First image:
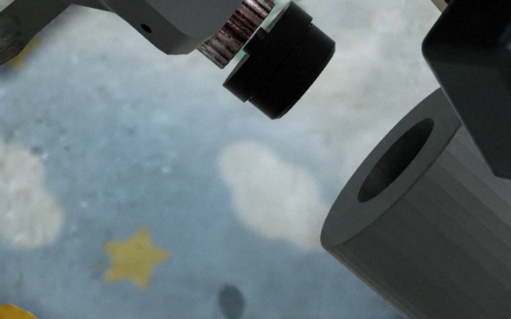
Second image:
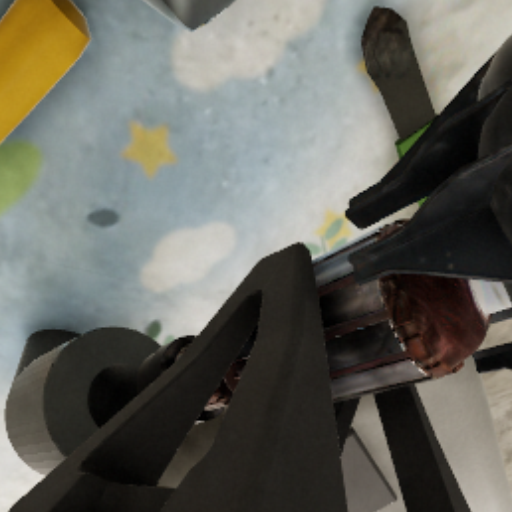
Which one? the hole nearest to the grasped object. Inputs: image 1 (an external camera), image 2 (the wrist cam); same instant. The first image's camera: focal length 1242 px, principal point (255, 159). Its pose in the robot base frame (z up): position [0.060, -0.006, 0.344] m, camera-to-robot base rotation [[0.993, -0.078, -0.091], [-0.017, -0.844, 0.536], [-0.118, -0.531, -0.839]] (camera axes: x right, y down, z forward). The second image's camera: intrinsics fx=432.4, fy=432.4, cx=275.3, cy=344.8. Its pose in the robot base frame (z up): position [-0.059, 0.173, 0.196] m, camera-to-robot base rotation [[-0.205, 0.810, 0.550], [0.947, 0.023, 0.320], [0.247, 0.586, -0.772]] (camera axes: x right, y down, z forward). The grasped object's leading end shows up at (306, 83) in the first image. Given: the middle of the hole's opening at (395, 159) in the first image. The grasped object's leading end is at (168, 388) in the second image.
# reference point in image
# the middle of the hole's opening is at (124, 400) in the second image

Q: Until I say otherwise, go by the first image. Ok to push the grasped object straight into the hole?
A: No. Swing the grasped object's tail end 3° toward the viewer, pivoting on its leading end. Then push it straight in.

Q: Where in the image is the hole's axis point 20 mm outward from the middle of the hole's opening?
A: (340, 111)

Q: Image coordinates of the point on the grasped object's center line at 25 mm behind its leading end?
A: (233, 23)

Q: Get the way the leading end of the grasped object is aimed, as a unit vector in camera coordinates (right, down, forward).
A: [0.77, 0.62, 0.10]

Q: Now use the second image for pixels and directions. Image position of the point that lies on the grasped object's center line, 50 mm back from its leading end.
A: (271, 351)

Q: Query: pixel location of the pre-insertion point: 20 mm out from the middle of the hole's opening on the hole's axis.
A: (151, 392)

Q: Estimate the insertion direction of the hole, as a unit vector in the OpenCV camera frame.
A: [-0.73, 0.22, 0.65]

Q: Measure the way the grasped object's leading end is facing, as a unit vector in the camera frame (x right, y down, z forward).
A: [-0.73, 0.27, 0.63]

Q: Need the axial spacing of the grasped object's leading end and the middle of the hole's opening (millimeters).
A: 31.6 mm

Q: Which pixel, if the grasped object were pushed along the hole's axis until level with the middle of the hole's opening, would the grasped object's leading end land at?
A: (123, 399)

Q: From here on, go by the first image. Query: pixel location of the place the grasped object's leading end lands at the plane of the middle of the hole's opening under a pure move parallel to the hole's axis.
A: (394, 161)
